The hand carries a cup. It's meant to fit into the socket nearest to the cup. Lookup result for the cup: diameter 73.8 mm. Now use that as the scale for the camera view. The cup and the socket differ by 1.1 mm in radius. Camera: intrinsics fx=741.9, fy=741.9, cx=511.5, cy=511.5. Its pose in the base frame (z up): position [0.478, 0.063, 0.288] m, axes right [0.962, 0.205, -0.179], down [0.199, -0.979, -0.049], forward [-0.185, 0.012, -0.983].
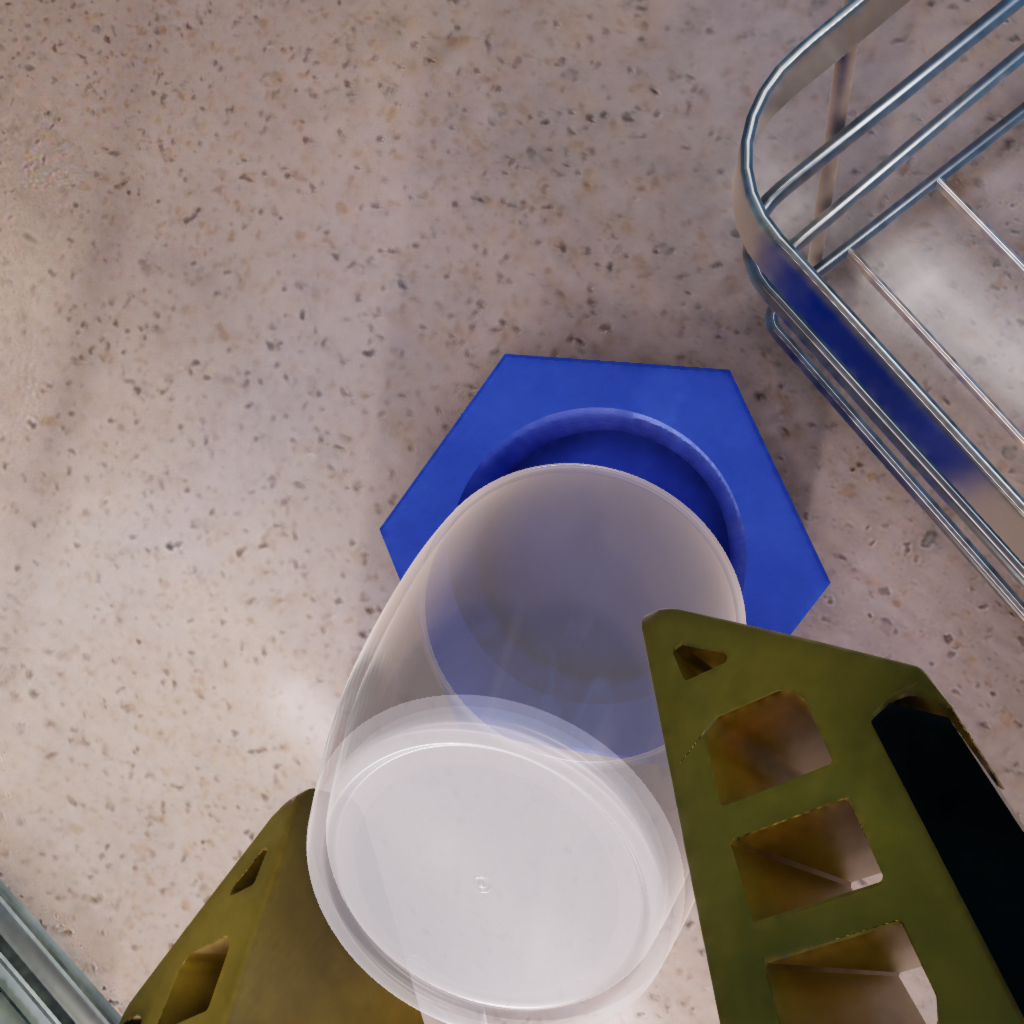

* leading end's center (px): (573, 623)
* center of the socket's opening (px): (592, 554)
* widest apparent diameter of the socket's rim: 298 px
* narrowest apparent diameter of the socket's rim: 295 px
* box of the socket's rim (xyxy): [449, 407, 745, 703]
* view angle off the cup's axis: 26°
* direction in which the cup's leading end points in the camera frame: [0.23, -0.27, 0.94]

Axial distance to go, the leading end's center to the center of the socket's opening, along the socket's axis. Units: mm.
Unclear when looking along the axis: probably 11 to 31 mm. A look from the side would settle it.
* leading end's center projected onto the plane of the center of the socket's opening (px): (582, 614)

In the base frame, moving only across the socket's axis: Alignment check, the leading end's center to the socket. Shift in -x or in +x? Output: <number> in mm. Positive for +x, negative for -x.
-1

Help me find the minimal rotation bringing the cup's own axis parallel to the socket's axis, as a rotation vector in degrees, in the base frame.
[-19, -1, 0]

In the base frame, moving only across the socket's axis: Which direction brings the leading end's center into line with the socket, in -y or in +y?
+y

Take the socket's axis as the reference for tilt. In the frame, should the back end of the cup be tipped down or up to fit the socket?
up

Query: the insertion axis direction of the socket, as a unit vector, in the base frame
[0.00, 0.00, -1.00]

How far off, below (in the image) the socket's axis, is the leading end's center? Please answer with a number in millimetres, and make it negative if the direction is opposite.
15

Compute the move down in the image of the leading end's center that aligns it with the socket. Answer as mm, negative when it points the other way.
-15

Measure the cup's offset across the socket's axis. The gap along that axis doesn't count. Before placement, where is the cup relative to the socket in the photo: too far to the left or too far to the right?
It's too far to the left.

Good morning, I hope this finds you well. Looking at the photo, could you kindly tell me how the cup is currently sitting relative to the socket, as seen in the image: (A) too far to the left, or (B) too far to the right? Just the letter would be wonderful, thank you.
A
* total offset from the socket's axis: 16 mm
